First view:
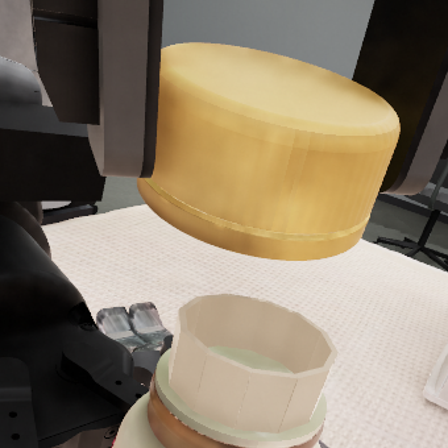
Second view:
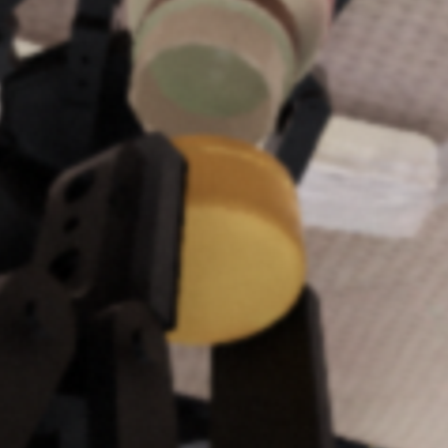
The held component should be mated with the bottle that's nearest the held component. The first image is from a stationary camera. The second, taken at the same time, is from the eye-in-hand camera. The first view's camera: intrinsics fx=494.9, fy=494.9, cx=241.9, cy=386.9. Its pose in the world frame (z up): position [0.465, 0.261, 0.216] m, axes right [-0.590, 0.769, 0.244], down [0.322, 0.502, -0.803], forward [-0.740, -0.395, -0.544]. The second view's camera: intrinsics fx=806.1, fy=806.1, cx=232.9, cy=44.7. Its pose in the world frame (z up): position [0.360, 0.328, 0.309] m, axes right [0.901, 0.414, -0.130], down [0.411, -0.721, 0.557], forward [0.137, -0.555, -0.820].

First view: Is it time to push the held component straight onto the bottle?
No. Swing the held component's rear end 11° away from the viewer, pivoting on its leading end. Move the held component 7.9 mm to the right and 2.2 mm away from the viewer. Then slide it straight on.
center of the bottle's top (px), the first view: (259, 330)
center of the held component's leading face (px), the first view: (253, 198)
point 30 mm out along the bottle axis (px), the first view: (305, 181)
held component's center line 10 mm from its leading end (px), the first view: (266, 138)
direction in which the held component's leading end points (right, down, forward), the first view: [-0.20, 0.69, 0.69]
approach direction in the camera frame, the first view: [-0.24, 0.80, 0.54]
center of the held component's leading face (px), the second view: (199, 210)
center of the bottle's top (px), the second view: (203, 101)
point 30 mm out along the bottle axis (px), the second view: (178, 198)
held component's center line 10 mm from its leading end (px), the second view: (200, 248)
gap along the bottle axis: 25.3 mm
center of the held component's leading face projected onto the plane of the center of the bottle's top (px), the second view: (217, 129)
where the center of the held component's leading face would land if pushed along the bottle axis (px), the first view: (221, 324)
